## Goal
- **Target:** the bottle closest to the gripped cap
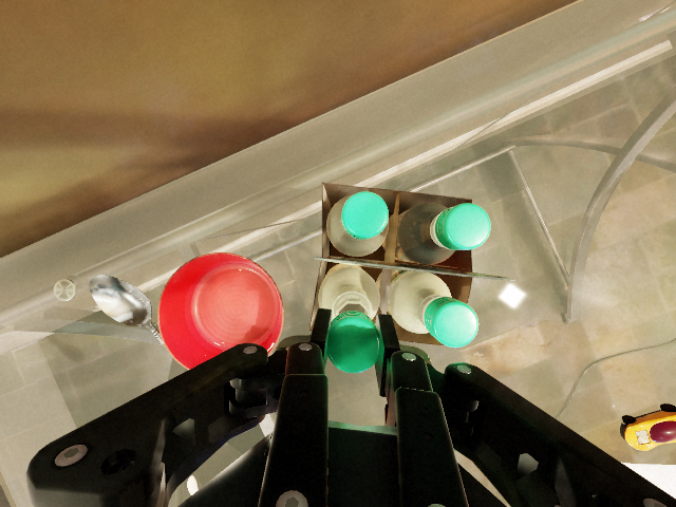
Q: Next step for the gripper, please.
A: Move the gripped cap 6 mm up in the image. Then push it straight on.
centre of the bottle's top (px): (353, 318)
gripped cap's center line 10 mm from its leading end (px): (353, 341)
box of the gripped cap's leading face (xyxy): [326, 310, 377, 361]
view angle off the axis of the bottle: 13 deg
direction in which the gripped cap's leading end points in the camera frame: [0.01, 0.02, 1.00]
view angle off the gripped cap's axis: 14 deg
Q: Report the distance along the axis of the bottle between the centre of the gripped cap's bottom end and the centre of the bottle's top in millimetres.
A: Hard to tell when looking along the axis: about 5 to 22 mm. A look from the side would help.
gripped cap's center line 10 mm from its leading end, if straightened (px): (353, 341)
